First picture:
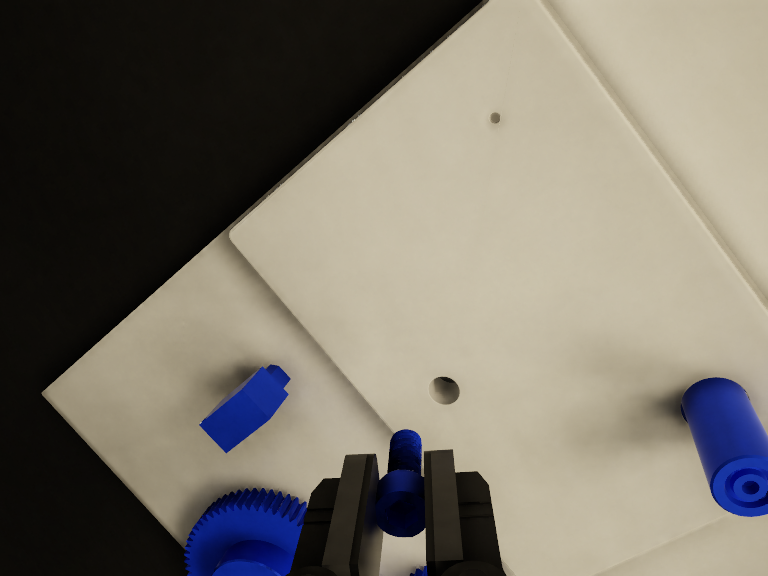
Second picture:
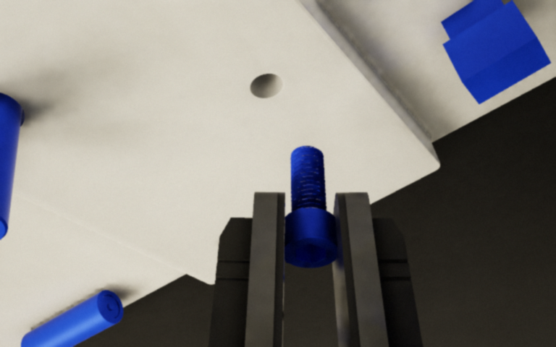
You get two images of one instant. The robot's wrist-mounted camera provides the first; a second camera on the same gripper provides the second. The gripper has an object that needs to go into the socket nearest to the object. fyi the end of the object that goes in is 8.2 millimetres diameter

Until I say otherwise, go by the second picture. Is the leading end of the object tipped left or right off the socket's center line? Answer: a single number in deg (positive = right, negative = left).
10
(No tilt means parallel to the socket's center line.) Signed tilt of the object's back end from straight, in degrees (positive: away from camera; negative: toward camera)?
-3°
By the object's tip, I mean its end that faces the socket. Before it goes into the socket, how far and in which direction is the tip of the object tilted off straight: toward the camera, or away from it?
3° away from the camera
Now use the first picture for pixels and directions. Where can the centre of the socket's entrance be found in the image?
(443, 390)
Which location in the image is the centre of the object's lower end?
(406, 442)
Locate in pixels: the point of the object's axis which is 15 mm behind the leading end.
(404, 477)
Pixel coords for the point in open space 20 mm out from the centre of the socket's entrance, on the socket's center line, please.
(432, 426)
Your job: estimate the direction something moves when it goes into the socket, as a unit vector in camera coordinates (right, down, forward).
[0.23, -0.34, 0.91]
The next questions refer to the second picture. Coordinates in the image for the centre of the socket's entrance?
(266, 86)
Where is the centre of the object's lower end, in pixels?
(307, 155)
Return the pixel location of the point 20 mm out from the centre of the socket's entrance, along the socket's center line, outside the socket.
(279, 140)
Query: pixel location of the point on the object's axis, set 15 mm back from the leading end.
(308, 204)
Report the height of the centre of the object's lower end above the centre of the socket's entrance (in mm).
27
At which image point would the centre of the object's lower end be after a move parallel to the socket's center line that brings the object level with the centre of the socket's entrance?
(287, 81)
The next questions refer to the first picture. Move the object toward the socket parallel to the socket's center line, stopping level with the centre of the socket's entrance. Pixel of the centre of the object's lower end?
(424, 393)
